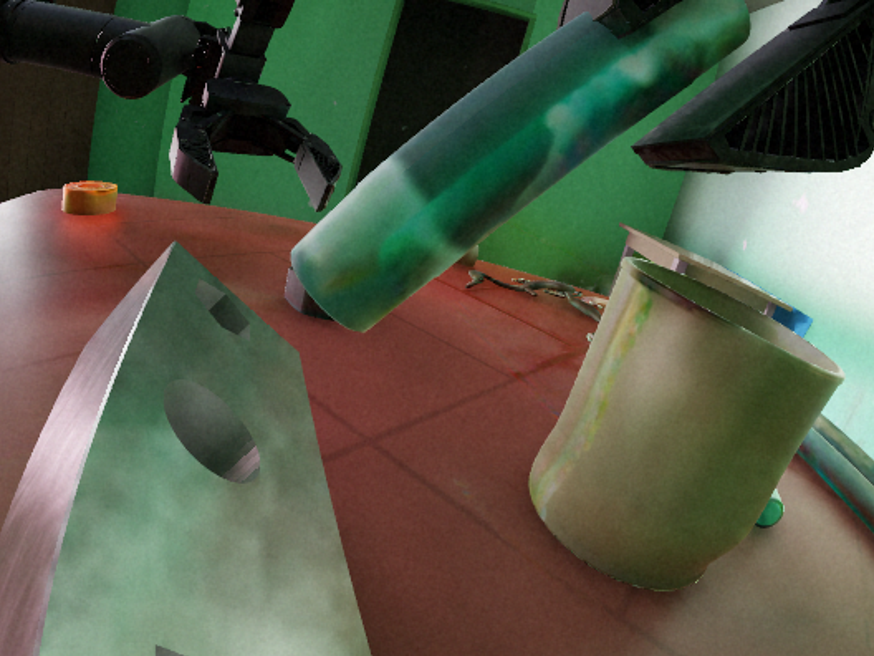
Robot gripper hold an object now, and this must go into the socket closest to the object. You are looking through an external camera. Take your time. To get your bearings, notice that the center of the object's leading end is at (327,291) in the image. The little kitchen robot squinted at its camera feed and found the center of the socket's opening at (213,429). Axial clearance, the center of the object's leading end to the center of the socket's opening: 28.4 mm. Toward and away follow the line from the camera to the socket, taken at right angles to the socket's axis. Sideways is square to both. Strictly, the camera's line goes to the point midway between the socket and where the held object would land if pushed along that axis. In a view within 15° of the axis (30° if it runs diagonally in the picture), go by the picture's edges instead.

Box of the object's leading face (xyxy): [287, 250, 365, 335]
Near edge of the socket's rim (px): (191,454)
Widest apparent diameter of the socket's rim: 128 px
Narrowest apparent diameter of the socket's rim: 60 px
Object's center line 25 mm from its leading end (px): (435,198)
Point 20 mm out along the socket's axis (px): (295,353)
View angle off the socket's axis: 62°
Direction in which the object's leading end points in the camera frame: [-0.76, 0.59, 0.28]
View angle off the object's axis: 74°
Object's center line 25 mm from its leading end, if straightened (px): (435,200)
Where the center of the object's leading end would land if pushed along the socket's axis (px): (220,392)
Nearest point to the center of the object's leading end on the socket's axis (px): (335,318)

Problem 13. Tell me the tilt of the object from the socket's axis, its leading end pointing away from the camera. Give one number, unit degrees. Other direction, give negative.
8

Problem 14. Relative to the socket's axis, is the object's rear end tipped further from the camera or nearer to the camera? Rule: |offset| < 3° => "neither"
Nearer

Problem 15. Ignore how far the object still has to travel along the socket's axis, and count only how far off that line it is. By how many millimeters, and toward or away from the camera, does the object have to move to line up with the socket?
12.4 mm toward the camera.

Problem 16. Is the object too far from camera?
Yes

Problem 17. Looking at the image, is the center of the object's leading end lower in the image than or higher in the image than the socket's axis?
Higher
